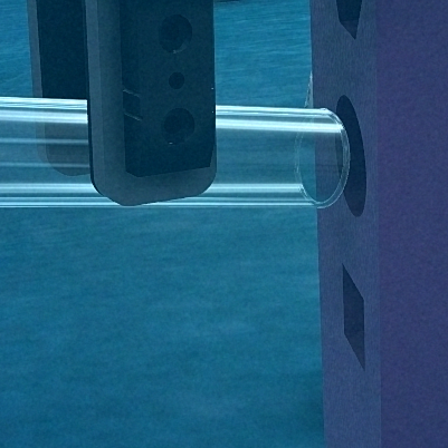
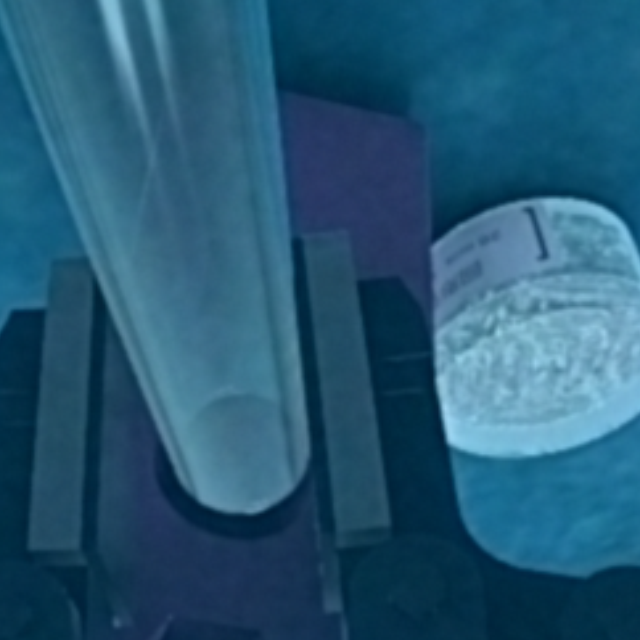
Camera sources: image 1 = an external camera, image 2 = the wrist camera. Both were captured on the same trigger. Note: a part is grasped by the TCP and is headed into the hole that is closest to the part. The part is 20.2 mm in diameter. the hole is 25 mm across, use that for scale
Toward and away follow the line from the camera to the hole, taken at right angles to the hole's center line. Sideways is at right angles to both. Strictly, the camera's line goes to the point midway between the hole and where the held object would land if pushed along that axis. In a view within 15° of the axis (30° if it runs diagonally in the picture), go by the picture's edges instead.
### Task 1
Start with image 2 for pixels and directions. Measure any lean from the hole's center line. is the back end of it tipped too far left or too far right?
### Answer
left
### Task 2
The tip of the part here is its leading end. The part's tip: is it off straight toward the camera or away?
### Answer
Away, by 19°.
